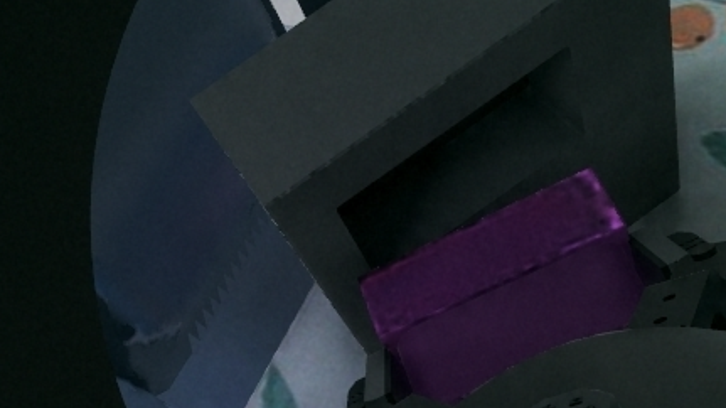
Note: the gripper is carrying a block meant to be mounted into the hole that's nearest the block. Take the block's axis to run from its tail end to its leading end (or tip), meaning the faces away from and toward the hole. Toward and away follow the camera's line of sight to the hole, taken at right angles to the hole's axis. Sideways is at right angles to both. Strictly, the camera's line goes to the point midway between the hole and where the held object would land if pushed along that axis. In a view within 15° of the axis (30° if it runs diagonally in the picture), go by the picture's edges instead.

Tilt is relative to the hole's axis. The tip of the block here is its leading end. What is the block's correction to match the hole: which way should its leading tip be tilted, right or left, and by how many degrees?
Left, 13.6 degrees

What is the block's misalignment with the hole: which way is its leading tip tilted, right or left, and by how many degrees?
Right, 13.6 degrees

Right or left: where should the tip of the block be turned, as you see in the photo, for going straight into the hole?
left

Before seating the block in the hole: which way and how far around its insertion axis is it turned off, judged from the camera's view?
counterclockwise 2.6°

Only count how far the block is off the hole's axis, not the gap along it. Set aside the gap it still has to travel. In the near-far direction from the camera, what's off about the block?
It's too far from the camera.

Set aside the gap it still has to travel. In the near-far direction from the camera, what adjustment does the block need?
Move it nearer the camera.

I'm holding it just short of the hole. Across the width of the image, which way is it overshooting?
To the left.

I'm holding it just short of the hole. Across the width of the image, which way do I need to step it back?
To the right.

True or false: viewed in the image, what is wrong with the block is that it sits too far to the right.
False
